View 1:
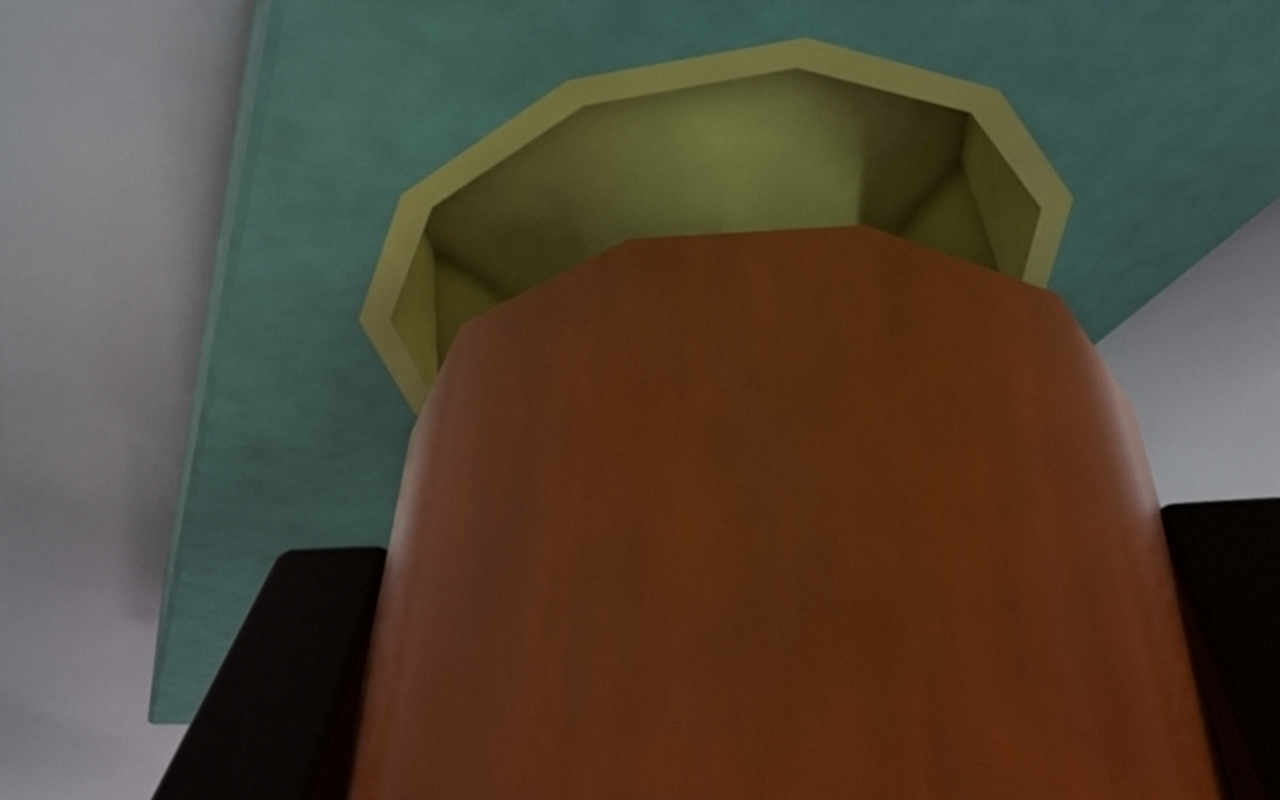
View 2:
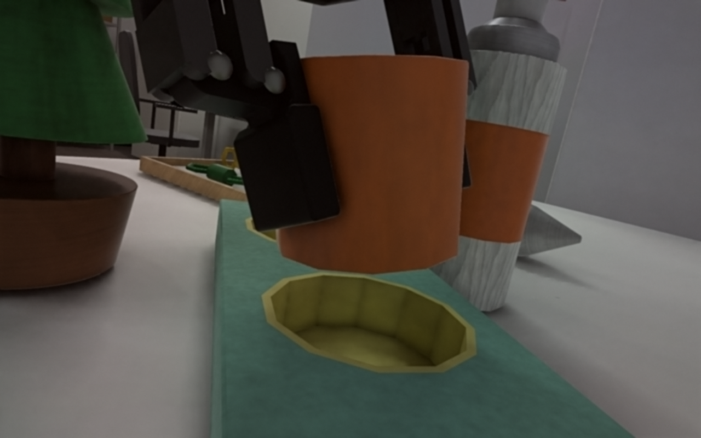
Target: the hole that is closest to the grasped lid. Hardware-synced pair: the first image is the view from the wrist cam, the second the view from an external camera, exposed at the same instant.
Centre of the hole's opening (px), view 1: (716,315)
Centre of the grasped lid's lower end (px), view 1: (761,467)
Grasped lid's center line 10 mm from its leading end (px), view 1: (765,613)
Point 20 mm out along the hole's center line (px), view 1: (763,565)
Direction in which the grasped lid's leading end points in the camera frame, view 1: [0.04, -0.80, 0.60]
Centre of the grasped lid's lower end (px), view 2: (367,242)
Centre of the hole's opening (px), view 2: (369,312)
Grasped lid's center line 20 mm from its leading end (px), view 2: (368,158)
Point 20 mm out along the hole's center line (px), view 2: (385,231)
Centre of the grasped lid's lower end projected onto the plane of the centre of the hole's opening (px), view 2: (355,302)
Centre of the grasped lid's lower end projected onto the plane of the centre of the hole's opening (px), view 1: (723,270)
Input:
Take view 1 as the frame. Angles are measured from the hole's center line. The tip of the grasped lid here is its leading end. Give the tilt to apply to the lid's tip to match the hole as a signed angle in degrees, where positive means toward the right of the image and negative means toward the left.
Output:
-8°
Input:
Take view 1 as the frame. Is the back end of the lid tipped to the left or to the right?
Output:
left
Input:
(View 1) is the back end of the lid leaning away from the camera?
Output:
no
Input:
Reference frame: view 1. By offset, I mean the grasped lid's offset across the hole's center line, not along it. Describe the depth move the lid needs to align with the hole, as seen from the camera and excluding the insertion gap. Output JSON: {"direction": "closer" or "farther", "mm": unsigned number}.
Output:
{"direction": "farther", "mm": 5.2}
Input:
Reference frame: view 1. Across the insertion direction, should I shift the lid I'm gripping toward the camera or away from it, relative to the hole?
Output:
I should shift it away from the camera.
